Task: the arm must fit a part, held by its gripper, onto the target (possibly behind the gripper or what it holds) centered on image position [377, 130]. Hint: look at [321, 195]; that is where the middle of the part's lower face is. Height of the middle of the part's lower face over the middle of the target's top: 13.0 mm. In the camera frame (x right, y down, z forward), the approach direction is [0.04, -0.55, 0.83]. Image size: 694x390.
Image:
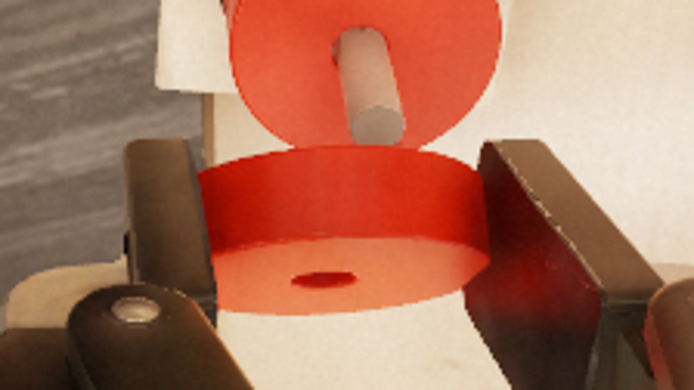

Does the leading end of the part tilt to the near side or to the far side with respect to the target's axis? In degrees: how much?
39° to the near side
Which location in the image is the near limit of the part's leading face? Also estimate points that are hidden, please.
[297, 145]
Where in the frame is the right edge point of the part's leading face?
[483, 181]
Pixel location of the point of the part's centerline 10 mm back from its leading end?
[327, 278]
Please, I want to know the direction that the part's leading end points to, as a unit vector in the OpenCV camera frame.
[-0.03, -0.95, 0.30]
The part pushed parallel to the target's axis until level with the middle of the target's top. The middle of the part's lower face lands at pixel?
[314, 138]
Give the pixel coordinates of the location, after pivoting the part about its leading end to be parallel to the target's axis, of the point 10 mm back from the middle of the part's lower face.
[328, 244]
